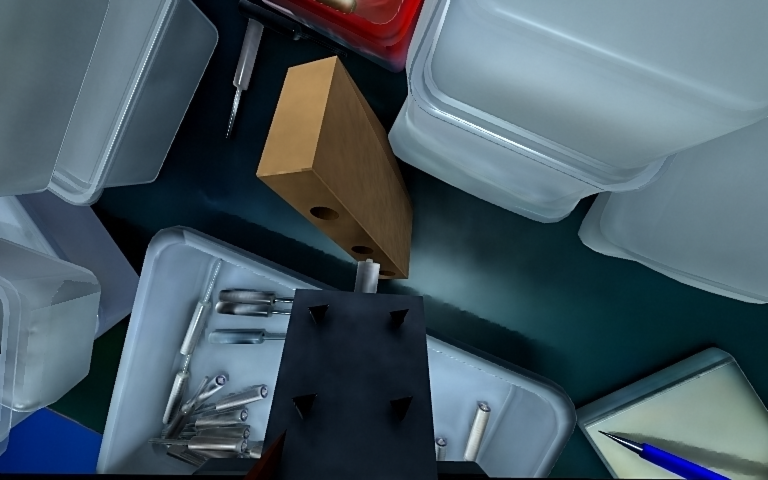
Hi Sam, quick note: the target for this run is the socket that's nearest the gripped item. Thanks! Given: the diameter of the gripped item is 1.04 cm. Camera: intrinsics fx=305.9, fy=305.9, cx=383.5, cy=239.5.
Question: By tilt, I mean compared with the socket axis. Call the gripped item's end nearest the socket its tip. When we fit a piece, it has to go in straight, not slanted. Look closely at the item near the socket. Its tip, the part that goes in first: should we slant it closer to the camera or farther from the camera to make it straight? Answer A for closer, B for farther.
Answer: B
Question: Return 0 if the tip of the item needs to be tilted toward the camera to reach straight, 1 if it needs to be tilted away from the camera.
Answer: 1
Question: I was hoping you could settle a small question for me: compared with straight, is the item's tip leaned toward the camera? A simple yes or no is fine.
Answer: Yes
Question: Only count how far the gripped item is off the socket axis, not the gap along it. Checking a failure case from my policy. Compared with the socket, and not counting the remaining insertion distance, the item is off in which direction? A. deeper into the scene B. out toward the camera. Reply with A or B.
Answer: B
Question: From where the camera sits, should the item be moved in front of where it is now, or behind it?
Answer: behind
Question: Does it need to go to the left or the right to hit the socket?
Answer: left
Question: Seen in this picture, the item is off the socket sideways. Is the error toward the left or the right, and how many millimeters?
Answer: Toward the right, 4.2 mm
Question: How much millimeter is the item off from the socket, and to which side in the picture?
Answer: 4.2 mm to the right
